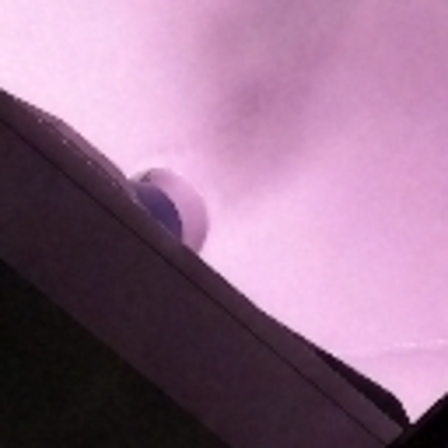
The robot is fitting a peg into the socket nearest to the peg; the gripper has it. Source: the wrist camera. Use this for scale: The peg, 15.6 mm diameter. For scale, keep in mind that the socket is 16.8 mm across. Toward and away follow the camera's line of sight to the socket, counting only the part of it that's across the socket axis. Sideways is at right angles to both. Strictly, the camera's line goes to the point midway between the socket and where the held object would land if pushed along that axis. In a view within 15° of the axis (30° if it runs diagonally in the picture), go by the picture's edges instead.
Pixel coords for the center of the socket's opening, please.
[159, 218]

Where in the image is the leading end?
[135, 235]

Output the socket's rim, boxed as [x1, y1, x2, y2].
[112, 168, 207, 270]

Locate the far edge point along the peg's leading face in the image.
[93, 259]

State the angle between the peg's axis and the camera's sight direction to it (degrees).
24°

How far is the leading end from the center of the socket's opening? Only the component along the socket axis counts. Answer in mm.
27.4 mm

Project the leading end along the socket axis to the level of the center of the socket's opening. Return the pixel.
[176, 212]

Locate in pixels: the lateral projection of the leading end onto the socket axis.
[115, 242]

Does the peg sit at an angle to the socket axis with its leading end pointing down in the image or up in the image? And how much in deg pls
Unclear from this view: somewhere between 13° up and 21° down. A closer look or another angle would help.

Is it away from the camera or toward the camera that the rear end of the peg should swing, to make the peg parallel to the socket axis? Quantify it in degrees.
Hard to tell from this view: somewhere between 20° toward and 14° away. I'd look again from closer, or from another side.

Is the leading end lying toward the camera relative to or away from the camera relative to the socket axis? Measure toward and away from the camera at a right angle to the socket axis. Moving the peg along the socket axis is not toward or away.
toward

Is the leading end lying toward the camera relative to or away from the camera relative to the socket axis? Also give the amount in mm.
toward, 3.2 mm
